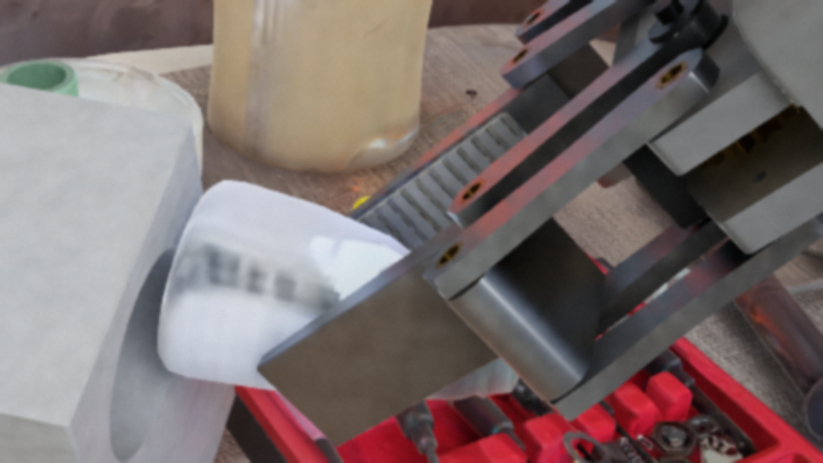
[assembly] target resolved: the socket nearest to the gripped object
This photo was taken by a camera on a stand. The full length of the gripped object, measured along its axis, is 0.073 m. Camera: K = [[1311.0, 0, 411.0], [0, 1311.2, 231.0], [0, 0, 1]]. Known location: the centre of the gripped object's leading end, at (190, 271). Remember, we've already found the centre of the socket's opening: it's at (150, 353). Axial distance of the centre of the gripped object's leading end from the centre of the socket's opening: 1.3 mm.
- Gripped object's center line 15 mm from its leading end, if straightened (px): (258, 285)
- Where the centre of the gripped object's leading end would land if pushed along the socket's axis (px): (184, 270)
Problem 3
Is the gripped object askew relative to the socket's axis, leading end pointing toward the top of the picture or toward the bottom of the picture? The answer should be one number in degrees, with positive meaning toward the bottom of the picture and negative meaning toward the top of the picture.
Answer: -3.9
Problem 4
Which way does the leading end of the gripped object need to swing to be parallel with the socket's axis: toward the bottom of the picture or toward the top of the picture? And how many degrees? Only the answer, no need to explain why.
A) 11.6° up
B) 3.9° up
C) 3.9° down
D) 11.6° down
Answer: C
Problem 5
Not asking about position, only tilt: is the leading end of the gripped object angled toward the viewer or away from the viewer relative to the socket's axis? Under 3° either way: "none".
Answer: none
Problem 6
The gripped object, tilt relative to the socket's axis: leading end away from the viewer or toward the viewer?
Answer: Toward
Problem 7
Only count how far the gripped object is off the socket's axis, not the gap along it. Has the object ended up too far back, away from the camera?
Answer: Yes
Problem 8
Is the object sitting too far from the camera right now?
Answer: Yes
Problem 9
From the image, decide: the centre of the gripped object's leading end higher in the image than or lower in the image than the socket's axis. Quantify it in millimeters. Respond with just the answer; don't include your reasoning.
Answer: 18.1 mm higher
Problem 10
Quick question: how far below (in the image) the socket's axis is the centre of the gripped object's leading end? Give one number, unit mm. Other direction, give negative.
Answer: -18.1
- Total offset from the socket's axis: 21.9 mm
